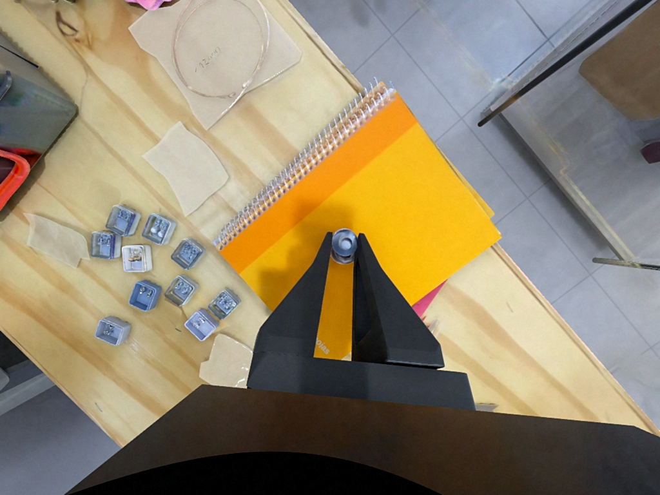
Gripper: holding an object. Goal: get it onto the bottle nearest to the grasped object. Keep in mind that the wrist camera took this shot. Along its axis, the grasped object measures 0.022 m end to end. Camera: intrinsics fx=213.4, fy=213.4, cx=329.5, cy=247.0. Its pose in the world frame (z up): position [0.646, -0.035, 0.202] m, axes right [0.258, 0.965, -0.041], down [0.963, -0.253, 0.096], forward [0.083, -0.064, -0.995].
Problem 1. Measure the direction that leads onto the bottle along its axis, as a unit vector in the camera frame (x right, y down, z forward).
[0.04, -0.10, 0.99]
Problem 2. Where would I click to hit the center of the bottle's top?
x=345, y=253
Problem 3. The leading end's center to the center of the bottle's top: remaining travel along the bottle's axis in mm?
Unclear from nearly end-on: roughly 0 to 7 mm. A side view would help.
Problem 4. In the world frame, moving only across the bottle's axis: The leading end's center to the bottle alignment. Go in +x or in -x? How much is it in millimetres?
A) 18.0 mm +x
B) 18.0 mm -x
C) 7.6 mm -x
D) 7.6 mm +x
D
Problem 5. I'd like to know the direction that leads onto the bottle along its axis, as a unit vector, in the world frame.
[0.00, 0.00, -1.00]
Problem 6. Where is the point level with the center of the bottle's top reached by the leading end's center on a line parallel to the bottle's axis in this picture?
x=344, y=241
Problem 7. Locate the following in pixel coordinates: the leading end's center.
x=344, y=241
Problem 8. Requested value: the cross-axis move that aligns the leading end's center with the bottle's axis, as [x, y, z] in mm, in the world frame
[7.6, -0.9, 0.0]
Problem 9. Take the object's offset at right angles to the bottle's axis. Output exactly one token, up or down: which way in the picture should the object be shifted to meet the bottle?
down
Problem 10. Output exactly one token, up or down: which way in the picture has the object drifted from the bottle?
up
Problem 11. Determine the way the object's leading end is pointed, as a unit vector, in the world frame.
[0.01, -0.04, -1.00]
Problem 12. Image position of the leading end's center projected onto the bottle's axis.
x=345, y=253
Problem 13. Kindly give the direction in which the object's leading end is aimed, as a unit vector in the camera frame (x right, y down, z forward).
[0.01, -0.08, 1.00]
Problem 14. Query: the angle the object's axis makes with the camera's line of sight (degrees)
4.6
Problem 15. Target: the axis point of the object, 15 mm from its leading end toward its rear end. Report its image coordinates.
x=345, y=243
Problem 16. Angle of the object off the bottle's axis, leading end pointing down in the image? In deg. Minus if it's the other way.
1.0
